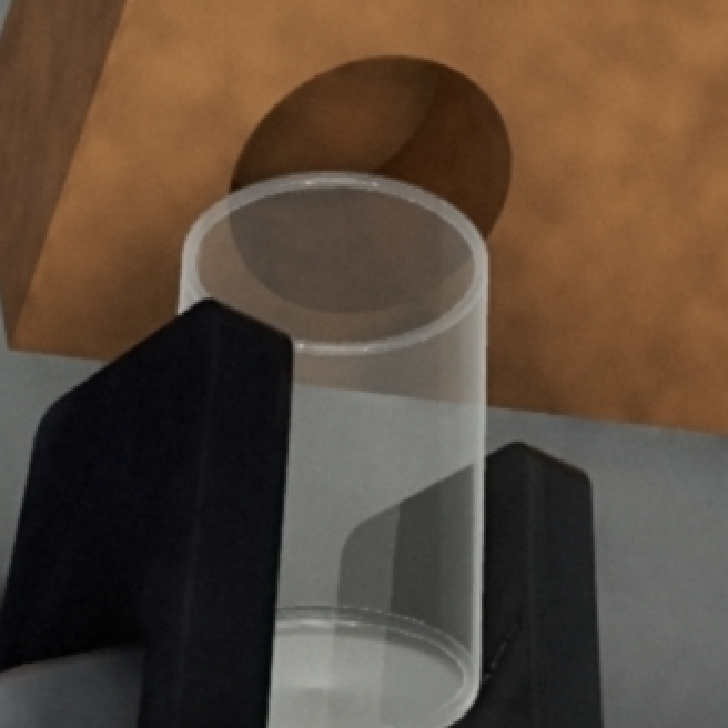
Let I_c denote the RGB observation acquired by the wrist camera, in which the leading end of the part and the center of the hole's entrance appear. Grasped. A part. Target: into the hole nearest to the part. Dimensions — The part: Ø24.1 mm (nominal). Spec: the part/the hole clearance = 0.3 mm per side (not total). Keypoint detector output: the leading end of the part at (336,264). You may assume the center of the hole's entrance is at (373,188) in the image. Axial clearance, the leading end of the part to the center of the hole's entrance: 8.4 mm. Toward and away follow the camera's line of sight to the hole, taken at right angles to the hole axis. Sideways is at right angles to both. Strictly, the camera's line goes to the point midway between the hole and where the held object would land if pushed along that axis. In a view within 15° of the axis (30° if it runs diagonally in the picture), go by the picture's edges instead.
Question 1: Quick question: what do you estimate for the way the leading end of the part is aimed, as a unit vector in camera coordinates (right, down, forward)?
[-0.03, -0.71, 0.70]
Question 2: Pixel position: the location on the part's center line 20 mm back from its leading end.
(324,497)
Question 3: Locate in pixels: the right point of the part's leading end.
(483,239)
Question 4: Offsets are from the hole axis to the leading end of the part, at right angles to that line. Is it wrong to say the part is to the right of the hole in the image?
Yes
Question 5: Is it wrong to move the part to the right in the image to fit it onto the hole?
No
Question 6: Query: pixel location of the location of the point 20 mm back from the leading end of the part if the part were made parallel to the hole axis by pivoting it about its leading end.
(409,417)
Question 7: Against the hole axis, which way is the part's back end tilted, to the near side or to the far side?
far side
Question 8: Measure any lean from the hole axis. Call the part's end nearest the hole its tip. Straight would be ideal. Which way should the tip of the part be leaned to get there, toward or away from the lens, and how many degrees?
Away from the lens, 15°
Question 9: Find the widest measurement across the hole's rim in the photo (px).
296
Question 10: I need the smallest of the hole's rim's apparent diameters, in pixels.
242
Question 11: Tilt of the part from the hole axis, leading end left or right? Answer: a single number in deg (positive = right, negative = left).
24
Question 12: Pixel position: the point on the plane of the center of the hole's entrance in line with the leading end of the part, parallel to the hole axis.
(310,210)
